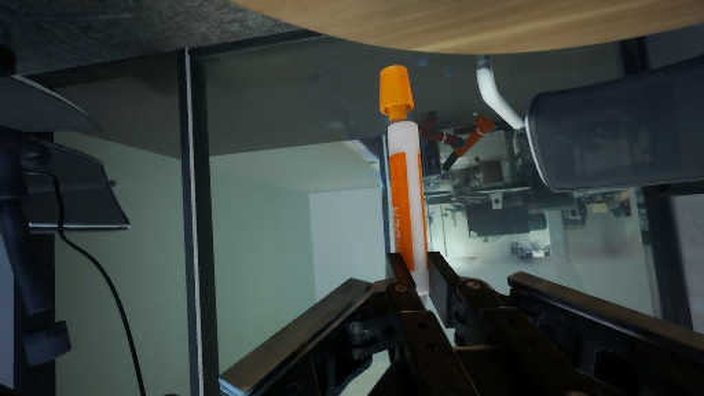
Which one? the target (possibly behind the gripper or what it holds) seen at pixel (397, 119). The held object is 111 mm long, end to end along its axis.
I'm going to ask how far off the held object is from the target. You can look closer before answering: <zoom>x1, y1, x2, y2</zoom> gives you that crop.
<zoom>340, 60, 480, 200</zoom>
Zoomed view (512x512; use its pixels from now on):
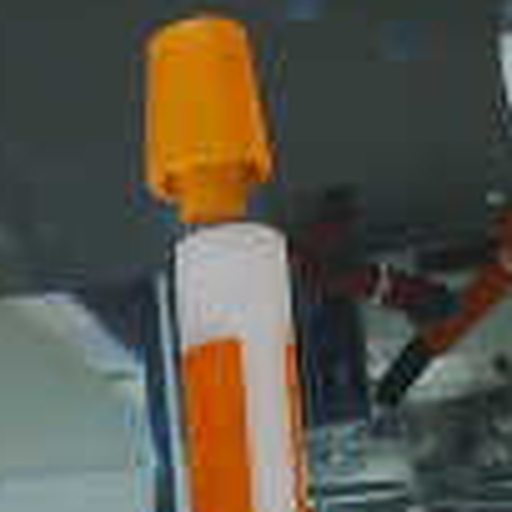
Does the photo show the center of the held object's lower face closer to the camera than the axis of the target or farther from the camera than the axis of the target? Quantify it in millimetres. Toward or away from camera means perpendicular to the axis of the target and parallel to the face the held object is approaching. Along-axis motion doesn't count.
Can't tell exactly from this view: probably between 3 mm closer and 8 mm farther. I'd look again from closer, or from another side.
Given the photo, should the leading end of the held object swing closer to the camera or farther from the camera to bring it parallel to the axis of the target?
Closer
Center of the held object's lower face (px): (229, 245)
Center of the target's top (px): (212, 216)
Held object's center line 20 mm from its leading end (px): (238, 369)
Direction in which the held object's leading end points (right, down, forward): [-0.05, -0.99, 0.16]
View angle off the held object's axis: 69°
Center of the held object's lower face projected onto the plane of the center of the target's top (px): (226, 214)
